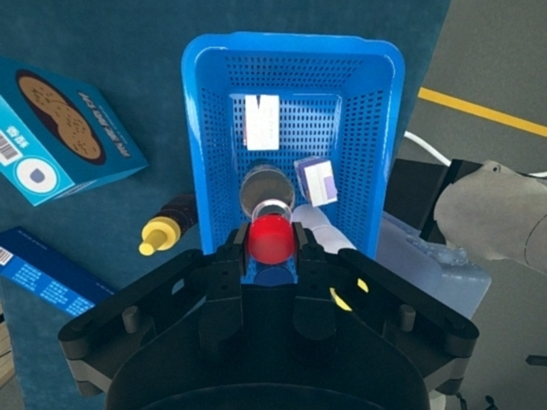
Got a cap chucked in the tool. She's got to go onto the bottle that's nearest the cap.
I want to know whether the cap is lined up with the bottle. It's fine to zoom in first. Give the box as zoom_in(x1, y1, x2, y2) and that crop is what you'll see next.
zoom_in(210, 160, 310, 260)
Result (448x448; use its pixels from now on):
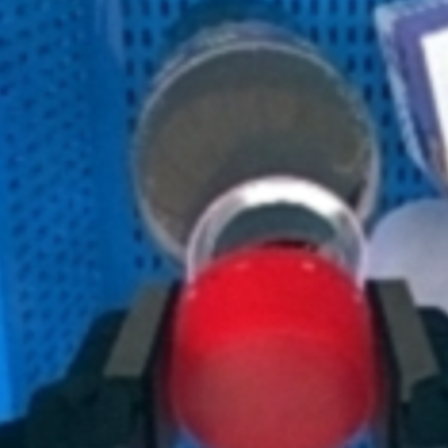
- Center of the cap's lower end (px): [273, 325]
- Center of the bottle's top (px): [286, 300]
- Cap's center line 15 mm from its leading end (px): [273, 392]
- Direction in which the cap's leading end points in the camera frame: [-0.01, -0.54, 0.84]
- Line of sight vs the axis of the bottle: 24°
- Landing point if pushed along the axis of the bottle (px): [269, 302]
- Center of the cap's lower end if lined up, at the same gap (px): [291, 323]

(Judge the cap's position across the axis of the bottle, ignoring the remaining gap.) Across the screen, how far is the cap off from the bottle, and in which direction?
2.8 mm to the left

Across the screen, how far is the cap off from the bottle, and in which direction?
2.8 mm to the left

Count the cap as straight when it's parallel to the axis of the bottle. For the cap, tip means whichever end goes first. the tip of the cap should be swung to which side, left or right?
left

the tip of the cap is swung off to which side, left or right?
right

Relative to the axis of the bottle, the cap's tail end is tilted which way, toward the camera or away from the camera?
Away
